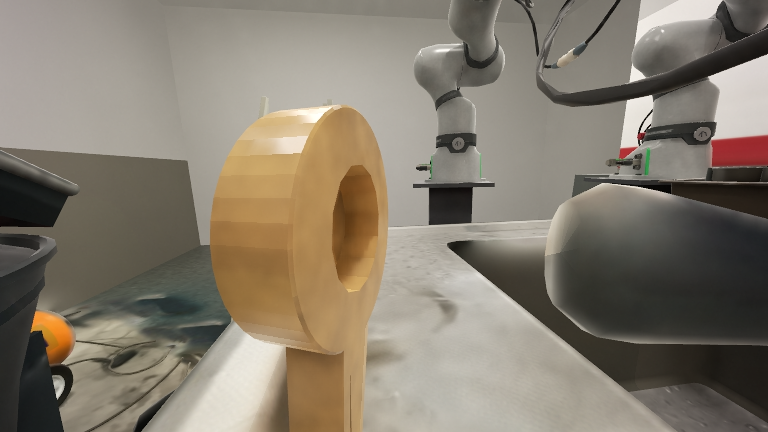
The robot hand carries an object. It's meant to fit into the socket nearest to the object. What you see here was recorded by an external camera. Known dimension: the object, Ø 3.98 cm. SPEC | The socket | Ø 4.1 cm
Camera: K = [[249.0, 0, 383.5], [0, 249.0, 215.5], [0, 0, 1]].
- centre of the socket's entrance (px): [360, 227]
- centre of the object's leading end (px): [560, 252]
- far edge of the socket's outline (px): [378, 229]
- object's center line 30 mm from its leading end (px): [708, 273]
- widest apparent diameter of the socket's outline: 127 px
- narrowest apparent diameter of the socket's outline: 46 px
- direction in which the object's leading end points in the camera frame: [-0.93, -0.12, 0.34]
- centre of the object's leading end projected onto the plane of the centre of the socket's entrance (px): [363, 241]
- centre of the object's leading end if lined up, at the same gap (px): [565, 235]

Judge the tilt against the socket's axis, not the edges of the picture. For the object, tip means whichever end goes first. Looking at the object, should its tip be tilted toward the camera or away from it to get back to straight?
toward

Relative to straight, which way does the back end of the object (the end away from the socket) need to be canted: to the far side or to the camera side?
Far side

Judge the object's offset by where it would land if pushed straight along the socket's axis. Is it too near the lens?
No

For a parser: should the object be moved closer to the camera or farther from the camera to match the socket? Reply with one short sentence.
It should be moved closer to the camera.

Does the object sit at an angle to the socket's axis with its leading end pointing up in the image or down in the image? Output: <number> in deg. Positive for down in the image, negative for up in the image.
-6

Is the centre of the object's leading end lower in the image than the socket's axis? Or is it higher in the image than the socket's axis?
lower

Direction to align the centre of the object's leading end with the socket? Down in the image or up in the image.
up
